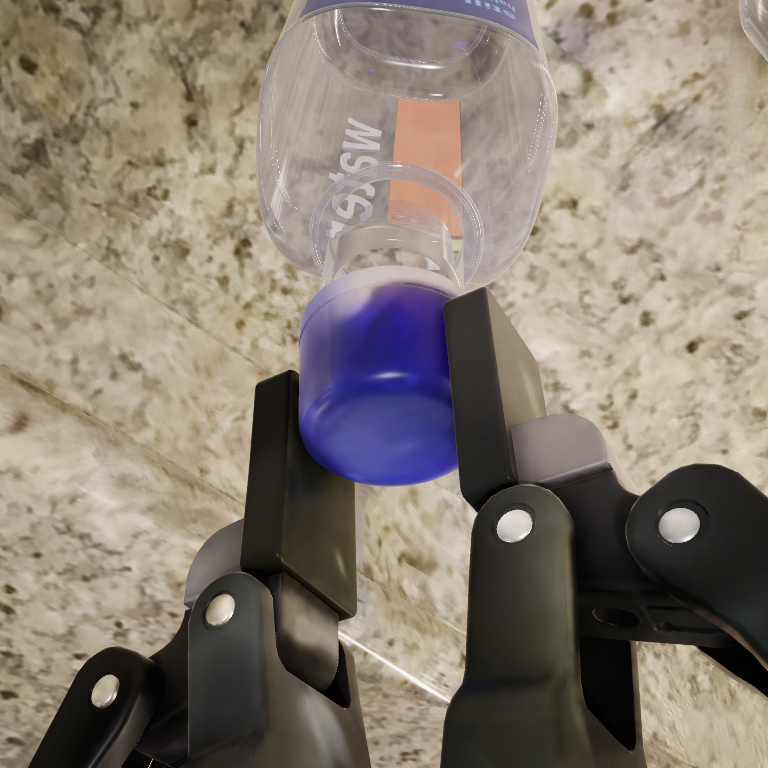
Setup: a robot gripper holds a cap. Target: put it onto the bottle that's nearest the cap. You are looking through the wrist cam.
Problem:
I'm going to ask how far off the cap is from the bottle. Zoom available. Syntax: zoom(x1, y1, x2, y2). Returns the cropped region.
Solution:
zoom(280, 150, 580, 450)
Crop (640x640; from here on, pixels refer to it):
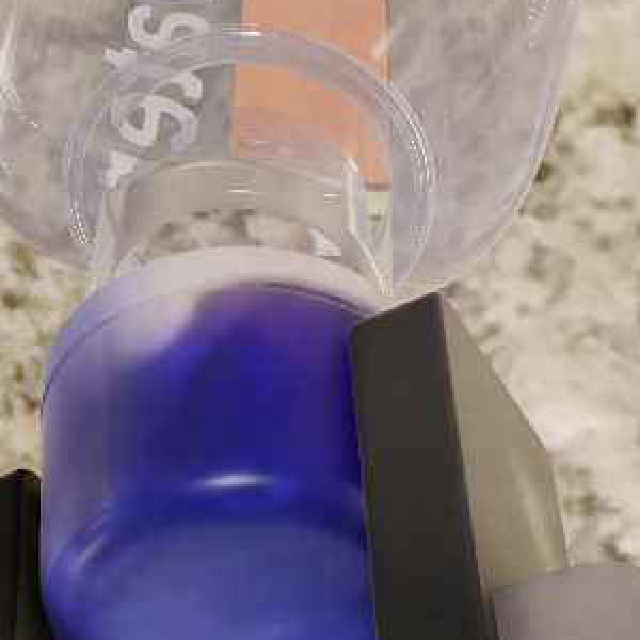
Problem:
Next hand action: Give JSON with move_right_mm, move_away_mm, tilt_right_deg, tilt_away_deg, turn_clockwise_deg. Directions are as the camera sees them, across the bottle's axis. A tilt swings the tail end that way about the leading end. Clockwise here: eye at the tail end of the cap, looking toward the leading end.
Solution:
{"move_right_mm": -0.1, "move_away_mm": -2.9, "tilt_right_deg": -6, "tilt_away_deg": -9, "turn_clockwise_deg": 0}
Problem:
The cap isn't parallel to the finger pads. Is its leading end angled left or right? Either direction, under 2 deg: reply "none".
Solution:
none
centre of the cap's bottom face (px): [233, 387]
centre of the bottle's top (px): [237, 322]
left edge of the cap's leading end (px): [41, 385]
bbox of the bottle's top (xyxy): [85, 188, 391, 442]
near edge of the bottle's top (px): [248, 187]
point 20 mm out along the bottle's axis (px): [225, 481]
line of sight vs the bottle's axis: 35.5 deg
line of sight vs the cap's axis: 46.3 deg
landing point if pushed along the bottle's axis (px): [236, 351]
